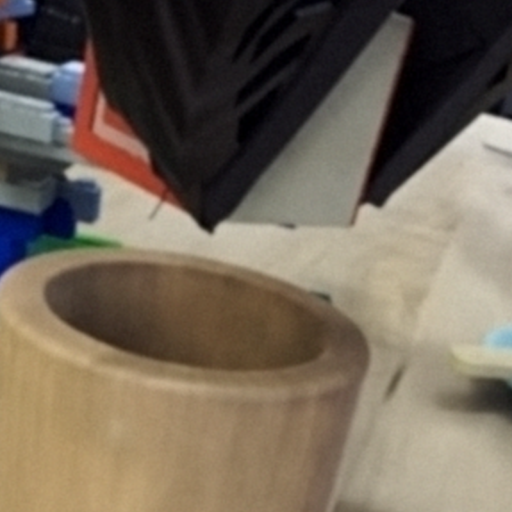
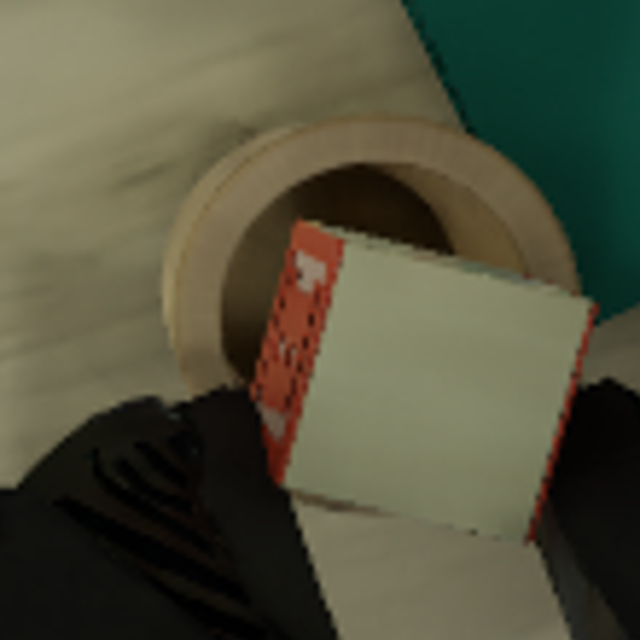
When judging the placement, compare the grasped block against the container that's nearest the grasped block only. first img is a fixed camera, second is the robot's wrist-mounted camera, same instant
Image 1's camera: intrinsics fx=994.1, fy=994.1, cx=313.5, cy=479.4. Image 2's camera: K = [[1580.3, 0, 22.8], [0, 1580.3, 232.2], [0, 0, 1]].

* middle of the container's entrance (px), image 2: (376, 316)
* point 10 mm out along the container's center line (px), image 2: (388, 323)
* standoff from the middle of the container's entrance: 19.6 mm
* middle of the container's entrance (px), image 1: (190, 308)
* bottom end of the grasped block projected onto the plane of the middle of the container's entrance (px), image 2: (357, 335)
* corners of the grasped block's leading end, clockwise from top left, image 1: (69, 149), (224, 165), (353, 228), (202, 223)
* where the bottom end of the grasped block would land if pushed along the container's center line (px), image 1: (194, 317)
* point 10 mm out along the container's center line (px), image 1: (200, 246)

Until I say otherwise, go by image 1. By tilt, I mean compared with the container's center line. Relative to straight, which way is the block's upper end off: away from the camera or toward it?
Its upper end is off away from the camera.

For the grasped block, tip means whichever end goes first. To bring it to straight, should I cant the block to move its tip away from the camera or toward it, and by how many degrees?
Tip away from the camera, 2°
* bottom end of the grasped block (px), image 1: (215, 190)
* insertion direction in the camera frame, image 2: [0.06, -0.05, 1.00]
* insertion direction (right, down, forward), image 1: [-0.21, 0.86, 0.47]

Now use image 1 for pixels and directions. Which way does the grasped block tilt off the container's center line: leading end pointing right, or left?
left

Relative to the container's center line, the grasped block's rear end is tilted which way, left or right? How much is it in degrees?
right, 4°

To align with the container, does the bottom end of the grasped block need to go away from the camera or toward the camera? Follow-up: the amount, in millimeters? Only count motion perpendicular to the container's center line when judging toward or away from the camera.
away, 3.8 mm

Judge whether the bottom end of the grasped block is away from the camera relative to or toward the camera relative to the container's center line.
toward

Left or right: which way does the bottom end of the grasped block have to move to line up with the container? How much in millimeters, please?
left, 0.8 mm

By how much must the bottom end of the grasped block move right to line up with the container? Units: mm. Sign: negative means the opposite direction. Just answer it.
-0.8
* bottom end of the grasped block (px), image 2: (379, 352)
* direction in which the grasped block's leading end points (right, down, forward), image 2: [0.00, -0.09, 1.00]

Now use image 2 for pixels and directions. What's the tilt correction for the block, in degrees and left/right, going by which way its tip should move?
4° right

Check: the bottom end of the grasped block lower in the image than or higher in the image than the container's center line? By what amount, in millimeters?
lower, 2.7 mm
